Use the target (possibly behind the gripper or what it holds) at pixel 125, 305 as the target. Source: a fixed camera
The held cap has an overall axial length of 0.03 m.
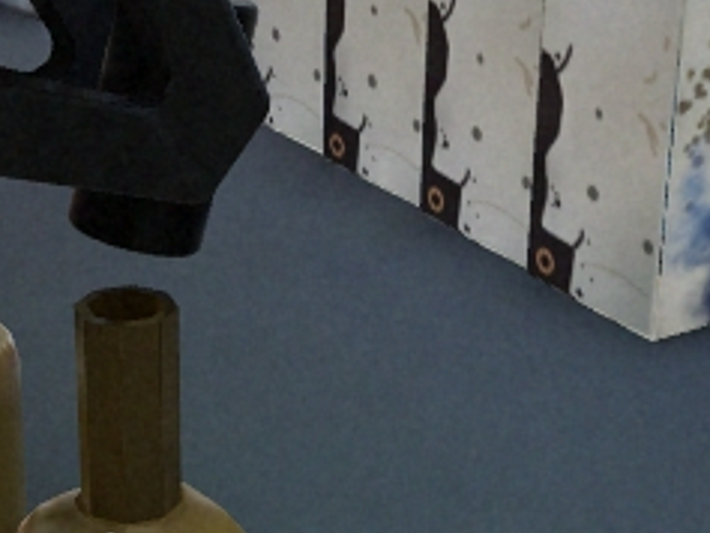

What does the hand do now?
Swing the held cap's rear end 15° left and 8° to the near side, pivoting on its bottom. Move the held cap 1.0 mm left and 6.4 mm to the near side. Then guide it straight on.
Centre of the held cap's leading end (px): (133, 237)
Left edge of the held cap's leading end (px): (65, 222)
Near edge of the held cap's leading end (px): (136, 255)
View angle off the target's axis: 66°
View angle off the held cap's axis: 77°
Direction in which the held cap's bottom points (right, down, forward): [-0.26, 0.93, 0.27]
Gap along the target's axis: 5.7 mm
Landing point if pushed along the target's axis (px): (134, 283)
